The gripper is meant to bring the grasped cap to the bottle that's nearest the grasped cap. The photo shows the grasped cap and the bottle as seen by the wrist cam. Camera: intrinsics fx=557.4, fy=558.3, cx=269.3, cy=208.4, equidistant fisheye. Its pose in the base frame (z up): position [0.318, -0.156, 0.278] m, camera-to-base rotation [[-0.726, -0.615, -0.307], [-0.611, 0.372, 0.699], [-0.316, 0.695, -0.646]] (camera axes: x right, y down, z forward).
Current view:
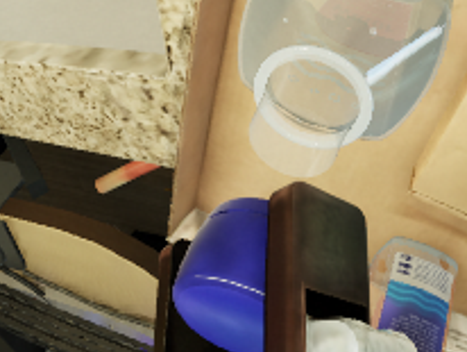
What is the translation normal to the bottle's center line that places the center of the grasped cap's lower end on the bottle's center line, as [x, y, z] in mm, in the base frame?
[7.4, -4.2, 0.0]
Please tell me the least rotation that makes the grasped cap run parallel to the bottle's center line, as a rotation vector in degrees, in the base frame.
[1, 0, 0]
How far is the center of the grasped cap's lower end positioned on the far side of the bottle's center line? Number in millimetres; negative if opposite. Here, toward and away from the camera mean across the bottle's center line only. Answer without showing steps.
7
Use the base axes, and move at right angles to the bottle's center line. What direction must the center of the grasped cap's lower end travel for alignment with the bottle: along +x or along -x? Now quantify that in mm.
7 mm +x
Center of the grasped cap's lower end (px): [270, 244]
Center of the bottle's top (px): [292, 142]
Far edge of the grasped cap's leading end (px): [254, 277]
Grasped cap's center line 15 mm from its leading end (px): [247, 297]
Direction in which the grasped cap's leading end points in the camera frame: [0.32, -0.70, 0.64]
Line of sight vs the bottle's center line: 42.5 degrees
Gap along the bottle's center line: 26 mm
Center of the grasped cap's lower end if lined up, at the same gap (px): [257, 216]
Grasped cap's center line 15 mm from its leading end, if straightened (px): [247, 297]
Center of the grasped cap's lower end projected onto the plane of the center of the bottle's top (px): [302, 168]
